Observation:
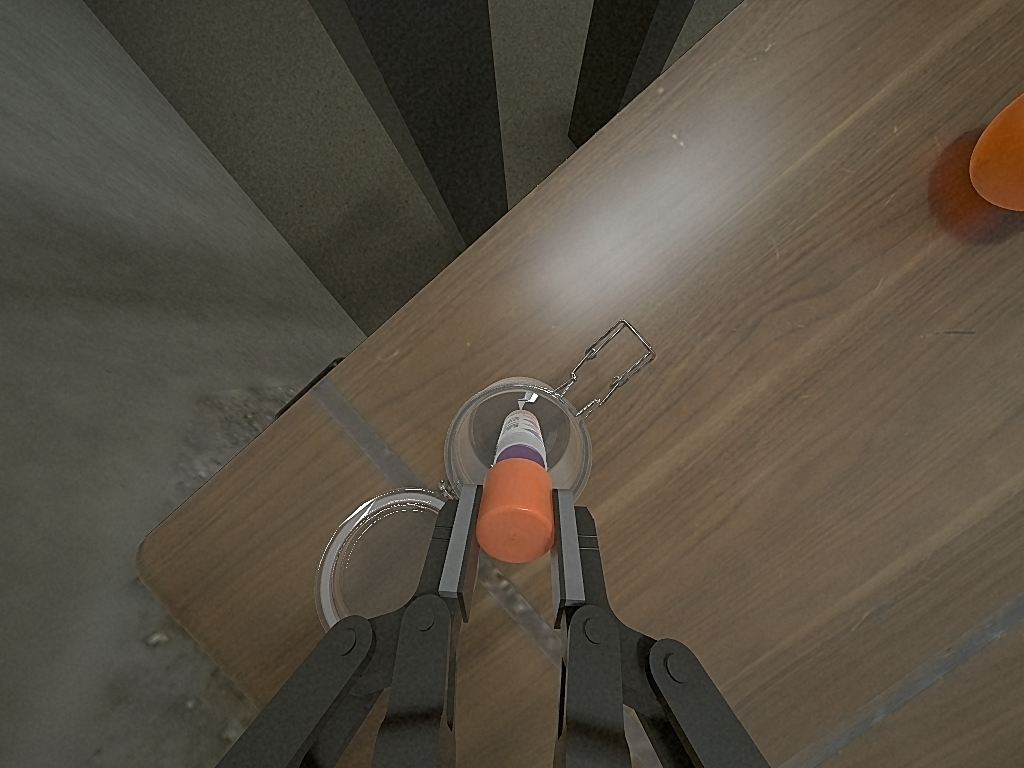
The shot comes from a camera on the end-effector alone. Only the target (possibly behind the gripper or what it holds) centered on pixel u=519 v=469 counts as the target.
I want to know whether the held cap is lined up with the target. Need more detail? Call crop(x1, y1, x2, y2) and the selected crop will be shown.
crop(460, 400, 620, 560)
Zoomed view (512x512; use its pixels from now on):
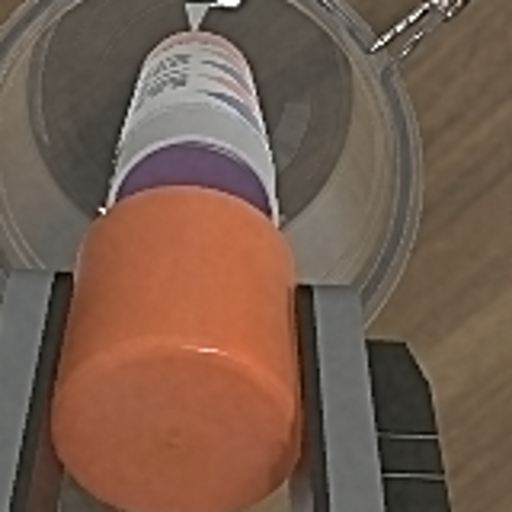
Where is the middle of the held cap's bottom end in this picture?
(185, 272)
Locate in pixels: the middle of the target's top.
(191, 221)
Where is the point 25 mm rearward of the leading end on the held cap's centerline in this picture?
(175, 443)
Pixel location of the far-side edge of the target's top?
(188, 307)
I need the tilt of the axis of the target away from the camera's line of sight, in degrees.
18.5°
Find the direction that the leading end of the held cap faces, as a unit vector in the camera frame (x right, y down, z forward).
[0.06, -0.43, 0.90]
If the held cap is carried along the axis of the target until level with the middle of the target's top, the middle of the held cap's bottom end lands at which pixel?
(187, 222)
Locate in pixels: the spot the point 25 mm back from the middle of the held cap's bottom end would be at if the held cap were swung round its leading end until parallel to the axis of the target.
(181, 365)
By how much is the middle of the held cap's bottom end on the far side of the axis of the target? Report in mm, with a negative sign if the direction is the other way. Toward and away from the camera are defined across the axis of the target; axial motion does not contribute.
0
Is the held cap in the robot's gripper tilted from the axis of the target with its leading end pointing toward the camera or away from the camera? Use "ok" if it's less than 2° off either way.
Toward
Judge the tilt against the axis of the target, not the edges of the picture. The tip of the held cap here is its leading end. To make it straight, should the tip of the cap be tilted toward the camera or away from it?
The tip should be tilted 21.6° away from the camera.
